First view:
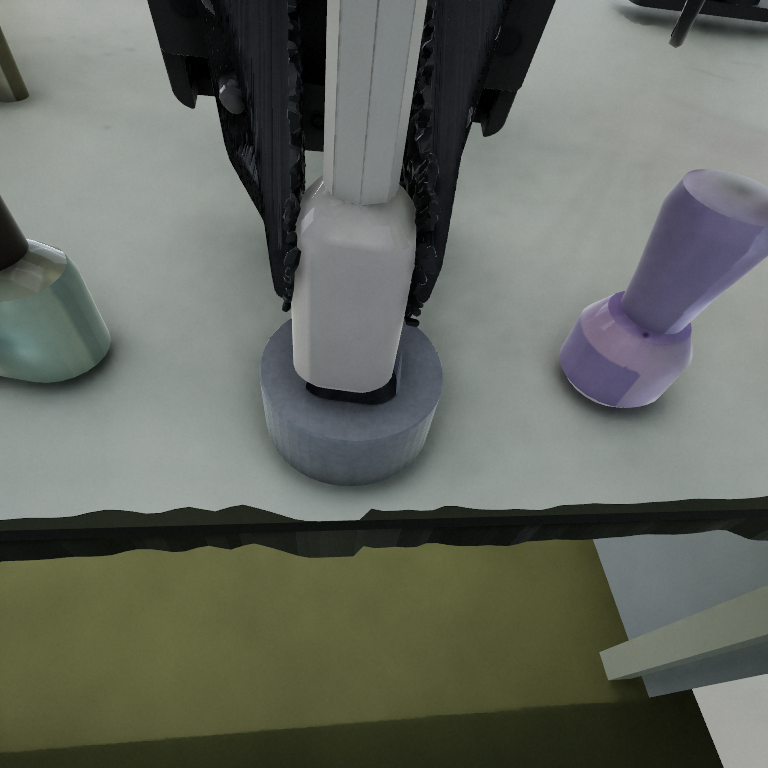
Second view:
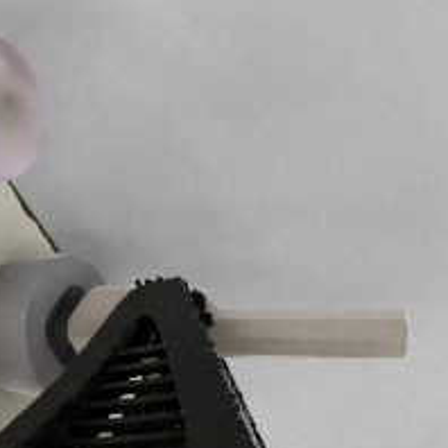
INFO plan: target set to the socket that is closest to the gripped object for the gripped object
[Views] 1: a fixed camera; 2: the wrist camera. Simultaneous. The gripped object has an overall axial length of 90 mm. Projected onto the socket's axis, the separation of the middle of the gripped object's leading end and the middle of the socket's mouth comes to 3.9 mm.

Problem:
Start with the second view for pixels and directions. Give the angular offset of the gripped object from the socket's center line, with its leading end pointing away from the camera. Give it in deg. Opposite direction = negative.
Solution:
+1
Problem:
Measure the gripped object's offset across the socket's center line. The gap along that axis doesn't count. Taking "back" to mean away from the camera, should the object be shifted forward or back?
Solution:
forward
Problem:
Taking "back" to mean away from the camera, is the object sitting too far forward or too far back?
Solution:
too far back
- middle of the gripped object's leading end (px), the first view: (345, 358)
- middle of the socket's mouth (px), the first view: (353, 363)
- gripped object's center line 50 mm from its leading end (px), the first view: (365, 136)
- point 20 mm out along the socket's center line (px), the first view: (358, 300)
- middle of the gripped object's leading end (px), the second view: (90, 328)
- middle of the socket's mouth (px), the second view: (74, 328)
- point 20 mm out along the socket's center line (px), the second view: (130, 332)
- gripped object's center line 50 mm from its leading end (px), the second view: (247, 334)
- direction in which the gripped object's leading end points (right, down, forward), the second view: [-0.84, 0.05, 0.55]
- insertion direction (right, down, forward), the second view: [-0.84, 0.04, 0.54]
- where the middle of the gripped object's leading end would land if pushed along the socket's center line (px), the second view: (80, 327)
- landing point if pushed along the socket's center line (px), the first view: (344, 369)
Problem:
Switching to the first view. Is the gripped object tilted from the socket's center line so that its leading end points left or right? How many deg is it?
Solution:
left, 1°
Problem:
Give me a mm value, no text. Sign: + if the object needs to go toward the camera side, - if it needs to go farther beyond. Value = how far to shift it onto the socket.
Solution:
-2
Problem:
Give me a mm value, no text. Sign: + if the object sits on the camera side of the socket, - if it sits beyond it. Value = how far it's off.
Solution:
2
